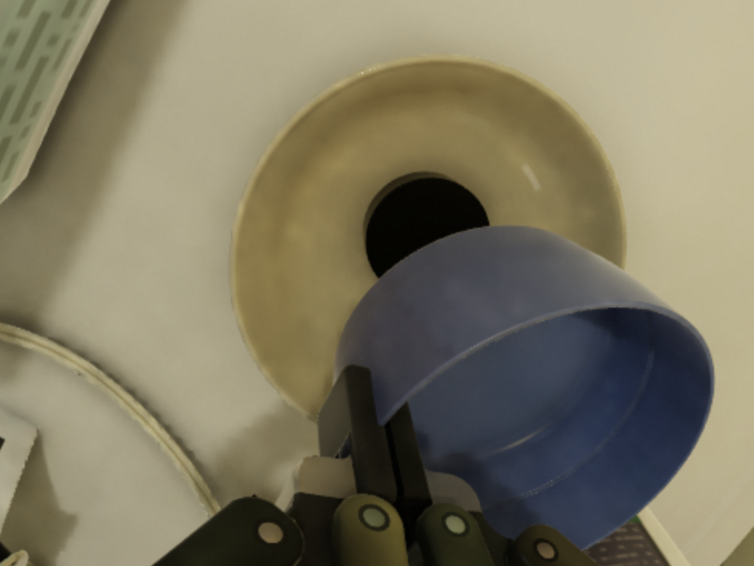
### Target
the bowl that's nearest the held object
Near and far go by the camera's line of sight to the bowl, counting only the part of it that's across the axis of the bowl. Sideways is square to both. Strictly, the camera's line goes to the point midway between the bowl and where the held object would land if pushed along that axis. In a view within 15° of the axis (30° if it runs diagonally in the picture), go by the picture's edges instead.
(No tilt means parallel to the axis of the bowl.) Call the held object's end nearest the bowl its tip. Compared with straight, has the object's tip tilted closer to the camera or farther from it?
Closer to the camera.

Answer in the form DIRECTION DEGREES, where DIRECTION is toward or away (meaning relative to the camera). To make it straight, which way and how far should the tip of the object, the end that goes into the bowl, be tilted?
away 12

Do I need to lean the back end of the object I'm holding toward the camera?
Yes.

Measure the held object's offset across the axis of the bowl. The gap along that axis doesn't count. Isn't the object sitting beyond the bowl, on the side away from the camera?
Yes

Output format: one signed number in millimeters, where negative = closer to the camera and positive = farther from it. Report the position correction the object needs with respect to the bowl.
-23.8
